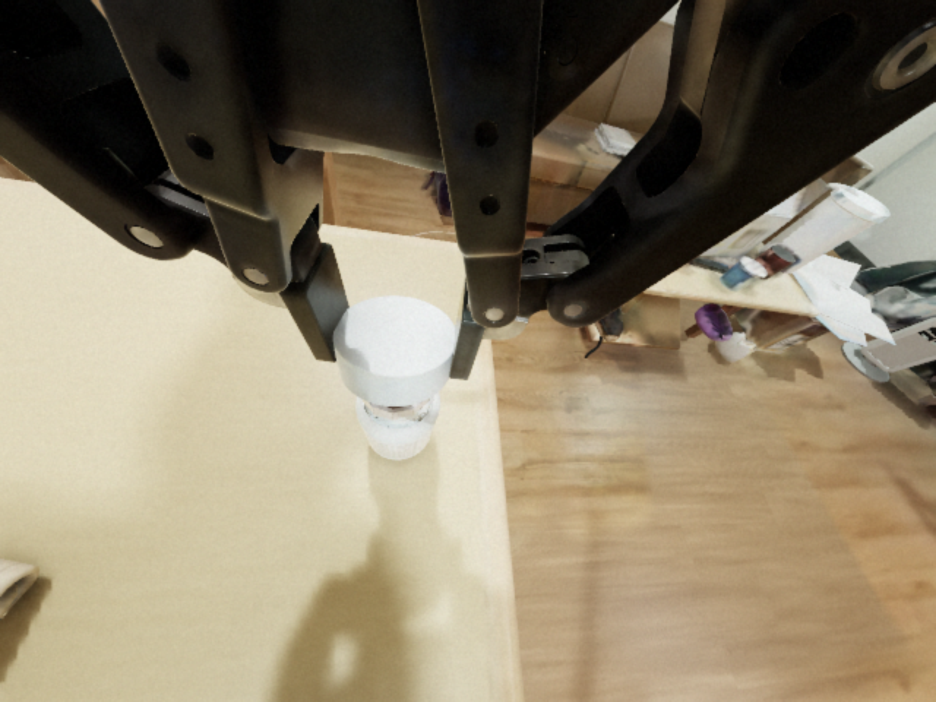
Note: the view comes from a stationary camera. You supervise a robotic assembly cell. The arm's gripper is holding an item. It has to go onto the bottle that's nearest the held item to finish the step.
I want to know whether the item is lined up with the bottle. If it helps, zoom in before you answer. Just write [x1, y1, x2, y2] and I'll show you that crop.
[310, 280, 510, 480]
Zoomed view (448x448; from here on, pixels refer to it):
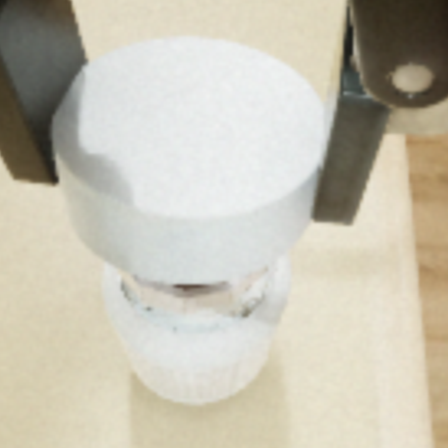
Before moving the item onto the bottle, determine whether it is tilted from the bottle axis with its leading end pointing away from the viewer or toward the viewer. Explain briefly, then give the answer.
Leading end at [196, 182]
10 mm back along its center line: [196, 142]
If it were straight, that would be at [195, 154]
The difference has a component of 12.9 px away from the viewer
At about 5.06 px/mm, that's 12.9 / 5.06 = 2.5 mm
Its upper end leans asin(2.5 / 10) = 14° that way, so its leading end points toward the viewer
Final answer: Toward
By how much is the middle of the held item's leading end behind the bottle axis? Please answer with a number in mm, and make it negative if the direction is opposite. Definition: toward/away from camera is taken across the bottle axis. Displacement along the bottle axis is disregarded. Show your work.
Leading end at [196, 182], bottle at [194, 217]
Gap along the axis ≈ 29.6 mm
Pushed straight on, it lands at [198, 245]
Its miss has a component of 28.3 px toward the viewer
Scale that way ≈ 4.1 px/mm
Offset = 28.3 / 4.1 = 6.9 mm
Final answer: -6.9
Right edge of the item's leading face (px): [315, 179]
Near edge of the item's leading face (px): [202, 285]
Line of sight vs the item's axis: 43°
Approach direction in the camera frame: [-0.20, 0.50, 0.84]
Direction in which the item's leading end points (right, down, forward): [-0.19, 0.70, 0.69]
